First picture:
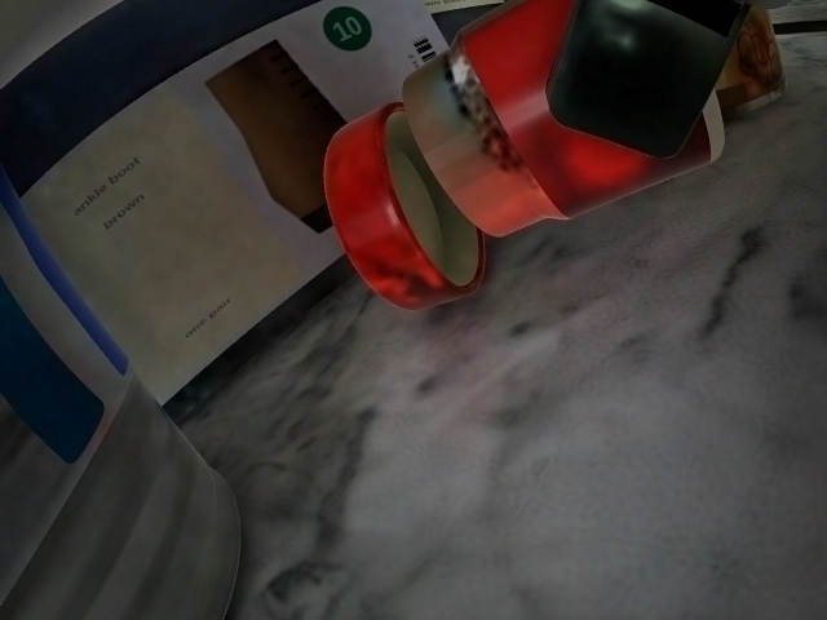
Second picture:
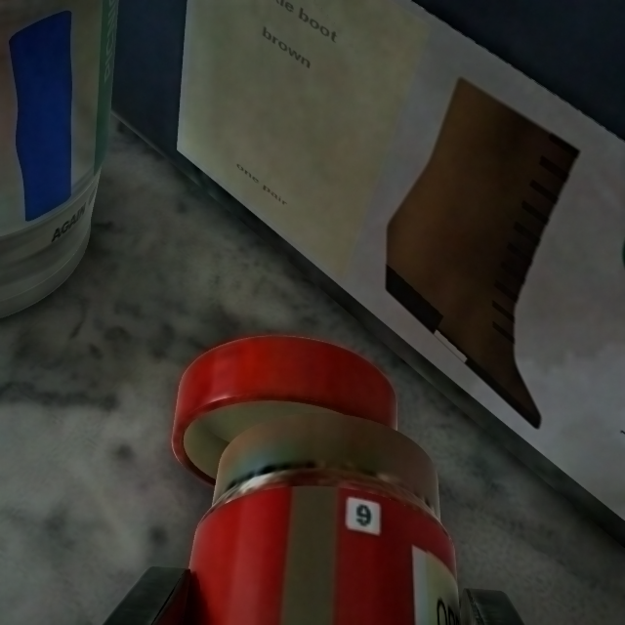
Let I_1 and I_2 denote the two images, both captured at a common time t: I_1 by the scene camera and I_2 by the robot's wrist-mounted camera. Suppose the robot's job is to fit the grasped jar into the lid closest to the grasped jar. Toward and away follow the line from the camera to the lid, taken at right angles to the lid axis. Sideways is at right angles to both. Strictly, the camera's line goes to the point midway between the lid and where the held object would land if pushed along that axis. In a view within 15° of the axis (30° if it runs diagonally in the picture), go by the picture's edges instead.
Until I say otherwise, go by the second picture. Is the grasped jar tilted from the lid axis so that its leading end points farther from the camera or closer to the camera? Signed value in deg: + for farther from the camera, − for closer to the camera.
7
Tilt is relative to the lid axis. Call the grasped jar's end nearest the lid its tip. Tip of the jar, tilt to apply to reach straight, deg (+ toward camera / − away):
7°
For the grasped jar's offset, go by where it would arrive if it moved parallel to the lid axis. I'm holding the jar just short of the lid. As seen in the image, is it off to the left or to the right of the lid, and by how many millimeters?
To the right, 8.5 mm
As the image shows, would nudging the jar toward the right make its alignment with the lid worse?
Yes
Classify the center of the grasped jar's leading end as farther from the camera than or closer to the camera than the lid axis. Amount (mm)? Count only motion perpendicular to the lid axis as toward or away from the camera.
3.5 mm closer
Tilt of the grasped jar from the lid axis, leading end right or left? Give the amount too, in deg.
1° right
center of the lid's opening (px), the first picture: (441, 194)
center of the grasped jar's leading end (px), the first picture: (463, 151)
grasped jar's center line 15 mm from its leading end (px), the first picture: (524, 119)
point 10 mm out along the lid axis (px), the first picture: (484, 177)
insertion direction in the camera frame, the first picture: [-0.84, 0.23, 0.49]
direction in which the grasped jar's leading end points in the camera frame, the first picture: [-0.77, 0.29, 0.57]
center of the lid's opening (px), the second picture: (283, 456)
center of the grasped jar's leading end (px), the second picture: (327, 481)
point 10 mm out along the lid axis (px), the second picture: (279, 505)
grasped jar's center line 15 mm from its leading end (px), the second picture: (323, 557)
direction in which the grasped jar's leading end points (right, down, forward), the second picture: [0.06, -0.69, 0.72]
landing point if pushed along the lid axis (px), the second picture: (328, 450)
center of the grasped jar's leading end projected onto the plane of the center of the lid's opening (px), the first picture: (438, 161)
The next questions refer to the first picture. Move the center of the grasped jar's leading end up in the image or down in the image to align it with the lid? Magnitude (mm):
6.8 mm down
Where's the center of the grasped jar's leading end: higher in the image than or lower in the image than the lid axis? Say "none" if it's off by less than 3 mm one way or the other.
higher
